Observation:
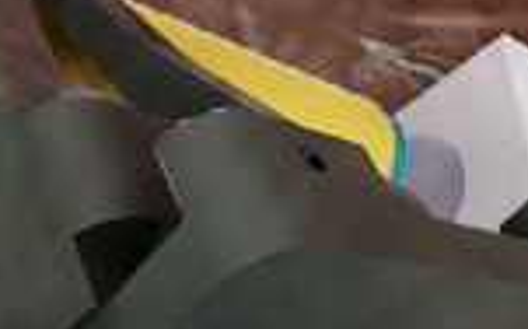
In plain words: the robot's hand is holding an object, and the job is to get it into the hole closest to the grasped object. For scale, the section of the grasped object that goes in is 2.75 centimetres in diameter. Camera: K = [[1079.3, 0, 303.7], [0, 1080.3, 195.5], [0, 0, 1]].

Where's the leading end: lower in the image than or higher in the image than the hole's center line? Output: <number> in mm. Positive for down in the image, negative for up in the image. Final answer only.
-0.5

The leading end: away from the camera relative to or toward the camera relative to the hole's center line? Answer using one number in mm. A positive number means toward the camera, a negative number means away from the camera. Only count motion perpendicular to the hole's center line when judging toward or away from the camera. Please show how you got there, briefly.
Leading end at (361, 176), hole at (410, 201)
Gap along the axis ≈ 10.8 mm
Pushed straight in, it lands at (400, 194)
Its miss has a component of 11.9 px away from the camera
Scale that way ≈ 3.2 px/mm
Offset = 11.9 / 3.2 = 3.7 mm
So: -3.7

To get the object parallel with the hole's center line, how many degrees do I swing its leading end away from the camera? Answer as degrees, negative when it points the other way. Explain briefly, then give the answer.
If it were straight, the object would be seen about 53° from end-on
It's seen about 53° from end-on
Its tail end leans 53 - 53 = 0°
So: 0
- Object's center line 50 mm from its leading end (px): (145, 77)
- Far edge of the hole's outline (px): (370, 183)
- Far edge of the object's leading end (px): (325, 160)
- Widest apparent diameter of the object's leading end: 136 px
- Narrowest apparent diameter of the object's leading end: 82 px
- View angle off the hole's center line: 50°
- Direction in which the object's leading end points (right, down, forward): [0.75, 0.32, 0.57]
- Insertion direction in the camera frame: [0.76, 0.32, 0.56]
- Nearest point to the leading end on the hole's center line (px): (370, 183)
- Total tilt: 1°
